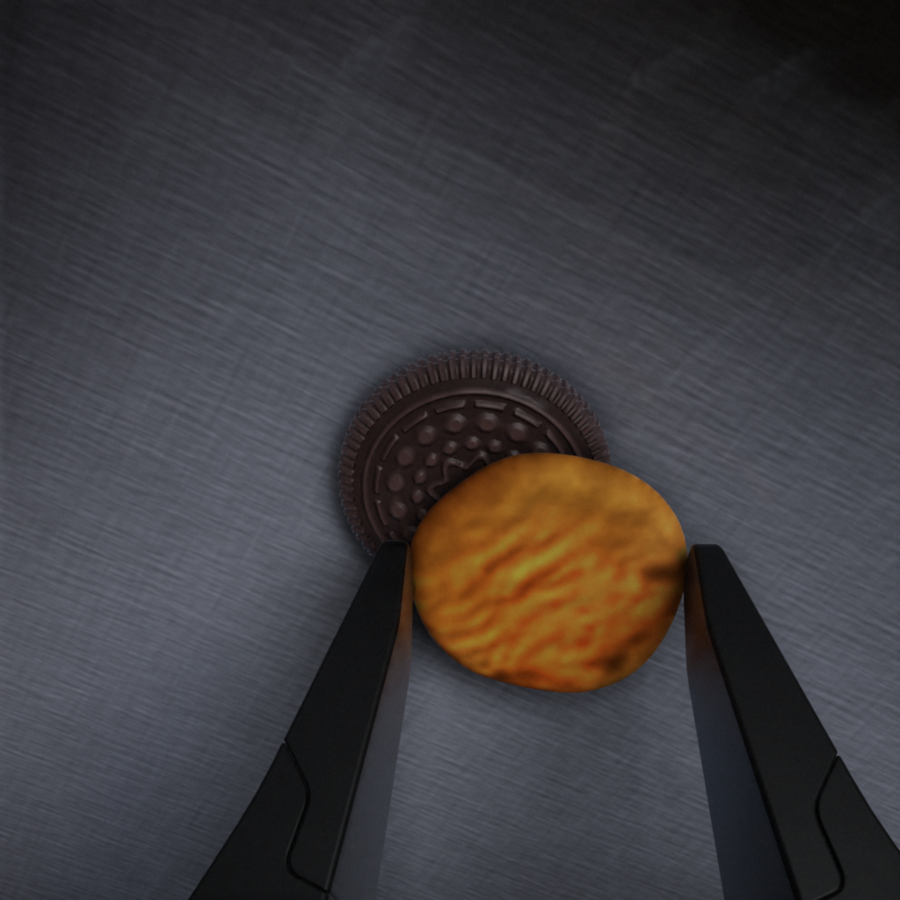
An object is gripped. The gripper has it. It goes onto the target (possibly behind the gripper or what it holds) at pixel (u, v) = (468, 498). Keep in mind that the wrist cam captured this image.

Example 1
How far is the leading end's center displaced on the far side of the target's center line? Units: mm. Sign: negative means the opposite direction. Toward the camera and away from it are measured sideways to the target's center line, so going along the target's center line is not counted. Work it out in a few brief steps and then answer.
Leading end at (547, 568), target at (468, 498)
Gap along the axis ≈ 1.0 mm
Pushed straight on, it lands at (547, 565)
Its miss has a component of 68.2 px to the far side
Scale that way ≈ 5.37 px/mm
Offset = 68.2 / 5.37 = 12.7 mm
Answer: 12.7
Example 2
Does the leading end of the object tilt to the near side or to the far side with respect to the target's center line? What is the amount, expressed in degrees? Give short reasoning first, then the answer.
If it were straight, the object would be seen about 34° from end-on
It's seen about 33° from end-on
Its back end leans 34 - 33 = 1° to the near side, so its leading end points to the far side
Answer: 1 degree to the far side
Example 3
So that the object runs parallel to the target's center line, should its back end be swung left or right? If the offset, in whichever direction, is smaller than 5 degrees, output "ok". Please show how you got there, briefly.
Leading end at (547, 568)
10 mm back along its center line: (549, 605)
If it were straight, that would be at (550, 605)
The difference has a component of 1.3 px left
At about 6.61 px/mm, that's 1.3 / 6.61 = 0.2 mm
Its back end leans asin(0.2 / 10) = 1° that way, so its leading end points right
Answer: ok
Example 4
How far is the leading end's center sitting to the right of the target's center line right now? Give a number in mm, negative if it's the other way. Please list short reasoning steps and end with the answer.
Leading end at (547, 568), target at (468, 498)
Gap along the axis ≈ 1.0 mm
Pushed straight on, it lands at (547, 565)
Its miss has a component of 76.9 px right
Scale that way ≈ 6.27 px/mm
Offset = 76.9 / 6.27 = 12.3 mm
Answer: 12.3
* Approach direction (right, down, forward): [0.04, -0.44, 0.90]
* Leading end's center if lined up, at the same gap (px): (468, 501)
